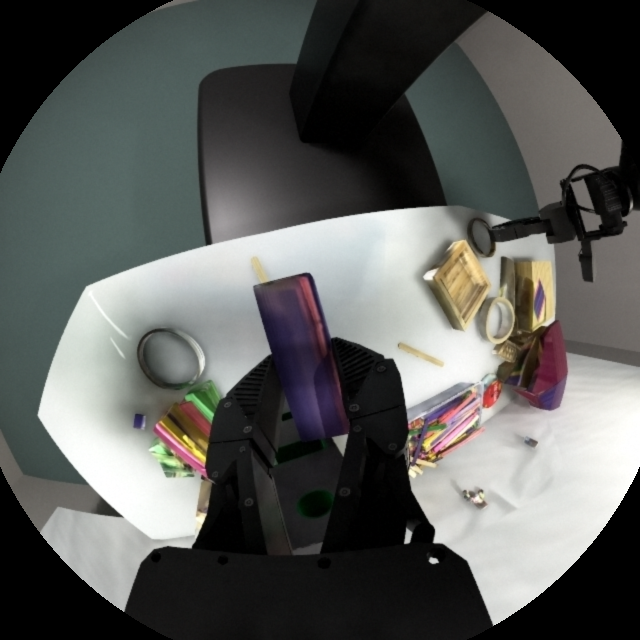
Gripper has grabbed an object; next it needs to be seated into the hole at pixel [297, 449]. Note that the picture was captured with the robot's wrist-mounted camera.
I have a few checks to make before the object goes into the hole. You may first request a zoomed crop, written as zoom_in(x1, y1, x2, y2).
zoom_in(190, 280, 500, 590)
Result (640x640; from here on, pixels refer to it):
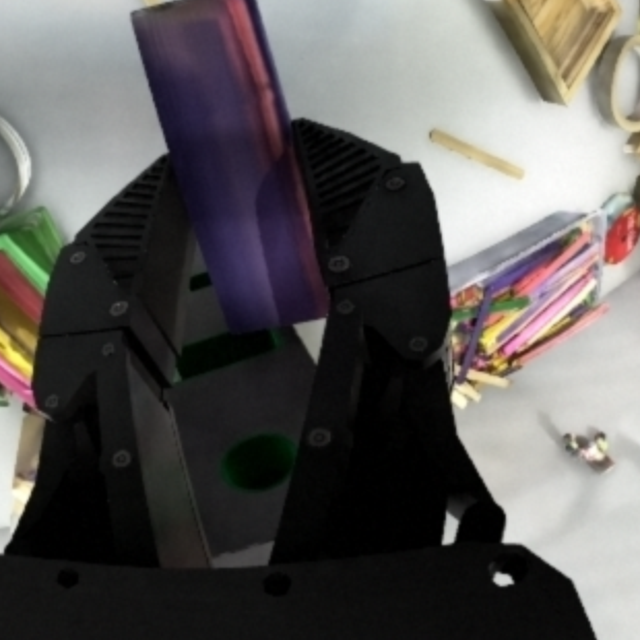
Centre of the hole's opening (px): (221, 350)
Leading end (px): (286, 312)
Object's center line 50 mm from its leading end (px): (252, 203)
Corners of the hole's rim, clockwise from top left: (168, 351), (265, 318), (279, 346), (172, 382)
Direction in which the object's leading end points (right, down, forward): [0.24, 0.94, 0.24]
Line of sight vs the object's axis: 50°
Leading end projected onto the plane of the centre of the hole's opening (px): (292, 330)

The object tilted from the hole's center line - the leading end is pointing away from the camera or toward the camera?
Away

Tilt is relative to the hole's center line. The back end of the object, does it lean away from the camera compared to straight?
No

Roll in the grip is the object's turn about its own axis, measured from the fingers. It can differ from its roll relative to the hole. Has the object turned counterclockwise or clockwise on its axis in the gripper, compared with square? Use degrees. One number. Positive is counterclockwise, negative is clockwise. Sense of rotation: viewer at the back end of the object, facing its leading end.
0

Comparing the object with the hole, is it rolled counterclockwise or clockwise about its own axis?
Clockwise

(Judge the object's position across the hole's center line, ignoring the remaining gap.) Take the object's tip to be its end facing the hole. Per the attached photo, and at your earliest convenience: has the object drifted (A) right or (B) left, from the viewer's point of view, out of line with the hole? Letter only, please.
A

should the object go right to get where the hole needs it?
no

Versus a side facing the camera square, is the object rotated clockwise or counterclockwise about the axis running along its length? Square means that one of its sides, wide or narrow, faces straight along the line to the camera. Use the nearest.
Clockwise
